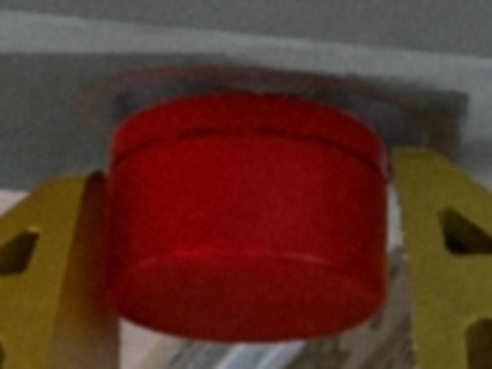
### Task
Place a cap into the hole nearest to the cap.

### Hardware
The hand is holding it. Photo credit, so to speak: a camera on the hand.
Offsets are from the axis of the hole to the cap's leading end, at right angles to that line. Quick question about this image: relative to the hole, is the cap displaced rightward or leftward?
It's displaced leftward.
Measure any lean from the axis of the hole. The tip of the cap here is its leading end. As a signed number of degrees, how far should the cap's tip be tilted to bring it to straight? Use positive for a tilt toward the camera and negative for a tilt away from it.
+10°
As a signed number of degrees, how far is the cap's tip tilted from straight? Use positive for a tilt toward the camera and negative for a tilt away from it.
-10°
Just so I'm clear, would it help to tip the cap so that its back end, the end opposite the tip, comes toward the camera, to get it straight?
No
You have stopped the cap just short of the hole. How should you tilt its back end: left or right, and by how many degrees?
Left, 3°
